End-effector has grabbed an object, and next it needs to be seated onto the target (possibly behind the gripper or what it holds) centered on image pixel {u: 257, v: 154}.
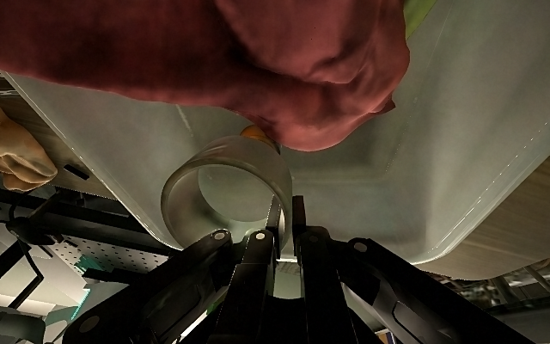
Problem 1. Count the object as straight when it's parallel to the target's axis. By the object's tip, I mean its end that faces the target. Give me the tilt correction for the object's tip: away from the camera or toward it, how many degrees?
Toward the camera, 15.0°
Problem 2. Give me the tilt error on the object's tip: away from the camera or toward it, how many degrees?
Away from the camera, 15.0°
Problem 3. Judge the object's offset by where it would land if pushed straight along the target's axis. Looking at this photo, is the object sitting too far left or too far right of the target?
It's sitting too far left.
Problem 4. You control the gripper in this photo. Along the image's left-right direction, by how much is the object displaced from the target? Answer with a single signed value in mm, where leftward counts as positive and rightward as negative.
+5.2 mm
